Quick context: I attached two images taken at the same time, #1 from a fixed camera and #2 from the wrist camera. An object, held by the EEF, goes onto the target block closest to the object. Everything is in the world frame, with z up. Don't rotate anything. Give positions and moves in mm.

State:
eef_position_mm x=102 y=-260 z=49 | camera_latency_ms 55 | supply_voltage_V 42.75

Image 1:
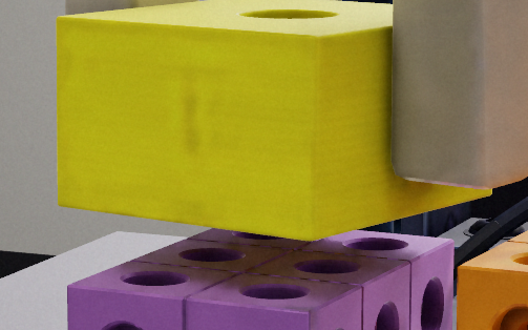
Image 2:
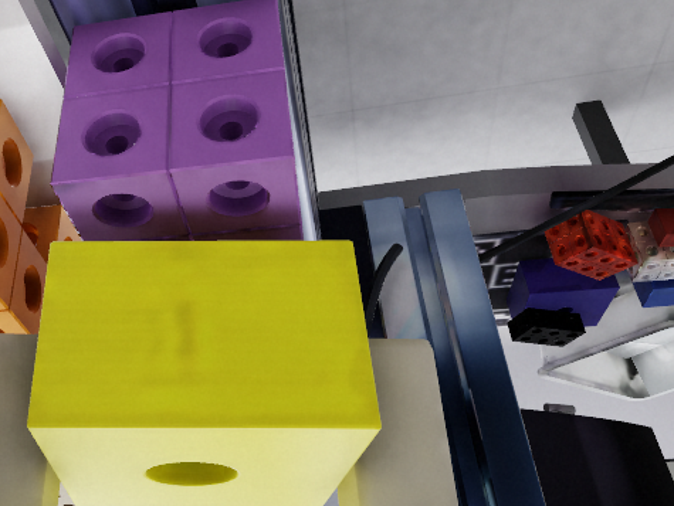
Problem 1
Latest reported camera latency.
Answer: 55 ms
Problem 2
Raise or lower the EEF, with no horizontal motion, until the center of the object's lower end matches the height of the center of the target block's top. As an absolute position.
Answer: x=102 y=-260 z=40
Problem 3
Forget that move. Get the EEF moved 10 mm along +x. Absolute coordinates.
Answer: x=112 y=-260 z=49
